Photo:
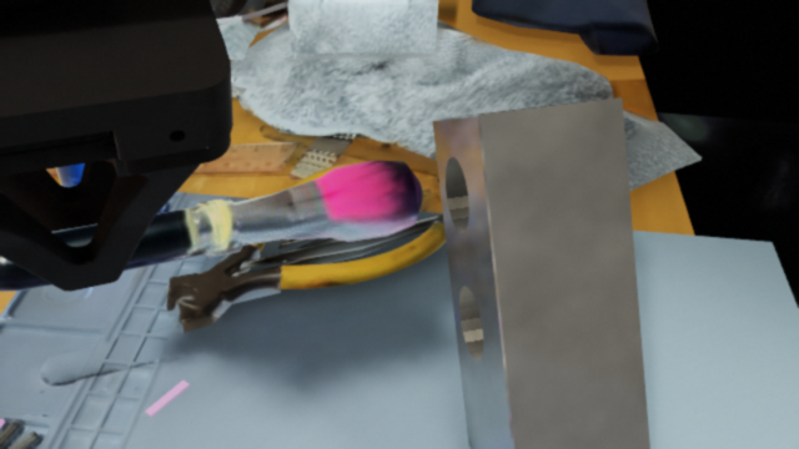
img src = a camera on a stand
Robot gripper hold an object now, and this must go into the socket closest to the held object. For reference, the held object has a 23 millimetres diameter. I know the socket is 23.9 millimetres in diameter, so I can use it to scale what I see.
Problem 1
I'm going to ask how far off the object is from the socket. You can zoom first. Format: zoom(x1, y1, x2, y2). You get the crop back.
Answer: zoom(160, 0, 570, 410)
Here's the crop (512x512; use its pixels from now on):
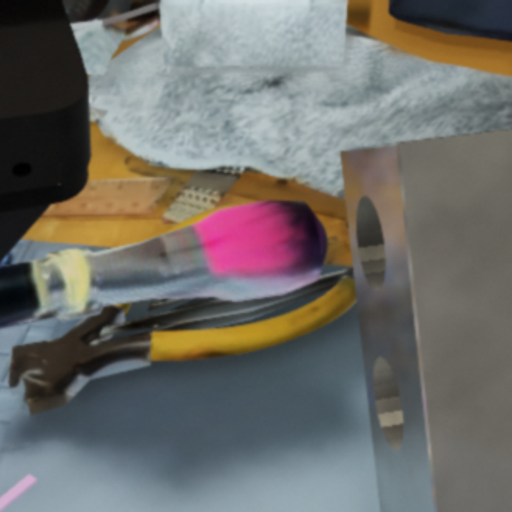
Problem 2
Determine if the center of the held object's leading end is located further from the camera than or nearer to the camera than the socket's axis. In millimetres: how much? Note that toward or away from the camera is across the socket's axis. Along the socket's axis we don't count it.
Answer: Nearer, 3.5 mm
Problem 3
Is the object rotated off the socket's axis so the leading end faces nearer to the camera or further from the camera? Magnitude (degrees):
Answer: Further, 3°
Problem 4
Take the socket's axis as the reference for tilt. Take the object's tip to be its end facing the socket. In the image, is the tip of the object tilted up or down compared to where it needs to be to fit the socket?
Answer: up
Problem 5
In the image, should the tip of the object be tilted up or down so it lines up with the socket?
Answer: down
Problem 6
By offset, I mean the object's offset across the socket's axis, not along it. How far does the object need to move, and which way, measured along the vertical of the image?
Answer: 3.0 mm toward the bottom
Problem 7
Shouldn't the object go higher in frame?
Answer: No
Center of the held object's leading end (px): (323, 238)
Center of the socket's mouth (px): (370, 243)
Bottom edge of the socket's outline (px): (376, 292)
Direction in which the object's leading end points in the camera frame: [0.95, -0.18, 0.25]
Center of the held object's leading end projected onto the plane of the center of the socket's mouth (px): (372, 231)
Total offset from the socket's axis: 4.6 mm
